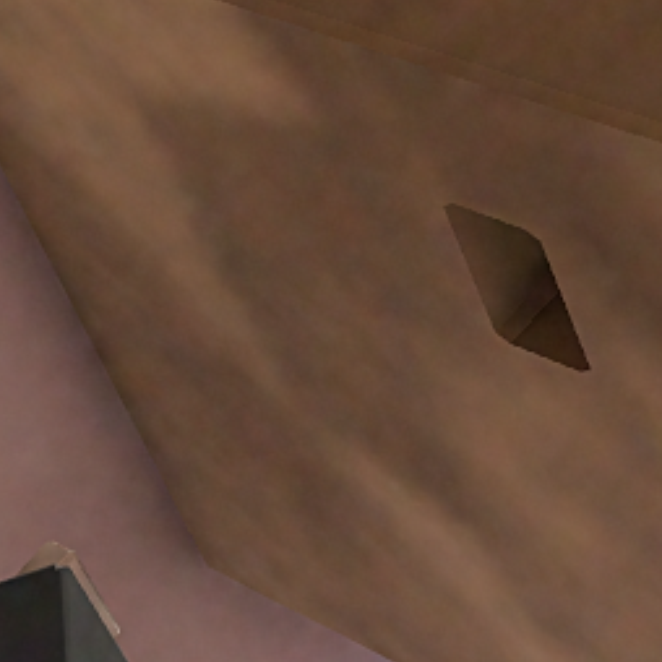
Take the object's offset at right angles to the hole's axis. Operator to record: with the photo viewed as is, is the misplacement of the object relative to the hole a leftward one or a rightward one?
Leftward

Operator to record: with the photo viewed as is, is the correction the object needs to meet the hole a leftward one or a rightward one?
Rightward

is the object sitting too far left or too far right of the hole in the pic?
too far left
